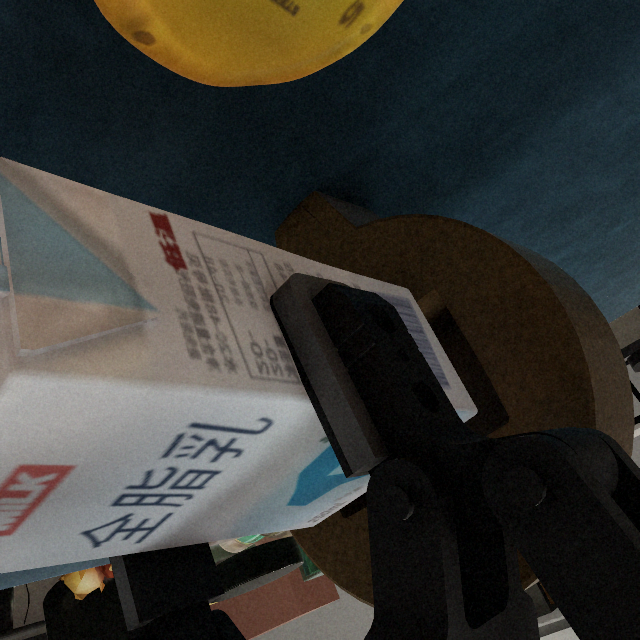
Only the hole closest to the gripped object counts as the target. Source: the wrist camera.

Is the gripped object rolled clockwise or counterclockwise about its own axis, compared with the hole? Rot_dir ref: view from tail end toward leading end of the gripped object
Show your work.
Across its leading end, its midline runs from [333, 352] to [390, 477]
Matched to the hole, that would run from [335, 351] to [387, 479]
So it's rolled about 3° counterclockwise
Answer: Counterclockwise
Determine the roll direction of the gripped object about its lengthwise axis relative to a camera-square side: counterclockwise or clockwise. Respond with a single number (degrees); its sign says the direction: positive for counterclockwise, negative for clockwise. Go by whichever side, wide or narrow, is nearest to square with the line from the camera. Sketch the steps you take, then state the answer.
Across its leading end, its midline runs from [333, 352] to [390, 477]
Square to the camera, that would run from [363, 340] to [356, 485]
So it's rolled about 34° counterclockwise
Answer: +34
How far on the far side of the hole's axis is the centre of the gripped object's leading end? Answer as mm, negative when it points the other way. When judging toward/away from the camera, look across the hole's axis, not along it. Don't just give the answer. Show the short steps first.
Leading end at [360, 411], hole at [387, 409]
Gap along the axis ≈ 22.0 mm
Pushed straight in, it lands at [403, 408]
Its miss has a component of 16.6 px toward the camera
Scale that way ≈ 2.65 px/mm
Offset = 16.6 / 2.65 = 6.3 mm
Answer: -6.3
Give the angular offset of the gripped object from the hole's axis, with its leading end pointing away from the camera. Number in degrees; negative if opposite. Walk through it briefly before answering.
Leading end at [360, 411]
50 mm back along its center line: [218, 402]
If it were straight, that would be at [220, 420]
The difference has a component of 1.9 px away from the camera
At about 2.89 px/mm, that's 1.9 / 2.89 = 0.7 mm
Its tail end leans asin(0.7 / 50) = 1° that way, so its leading end points toward the camera
Answer: -1
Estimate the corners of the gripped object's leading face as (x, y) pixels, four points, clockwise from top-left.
[269, 408], [409, 287], [482, 415], [313, 528]
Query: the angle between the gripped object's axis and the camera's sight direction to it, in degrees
39
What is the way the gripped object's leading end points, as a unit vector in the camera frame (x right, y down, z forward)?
[0.68, 0.15, 0.72]
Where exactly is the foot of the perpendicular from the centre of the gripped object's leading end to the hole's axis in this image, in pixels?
[343, 412]
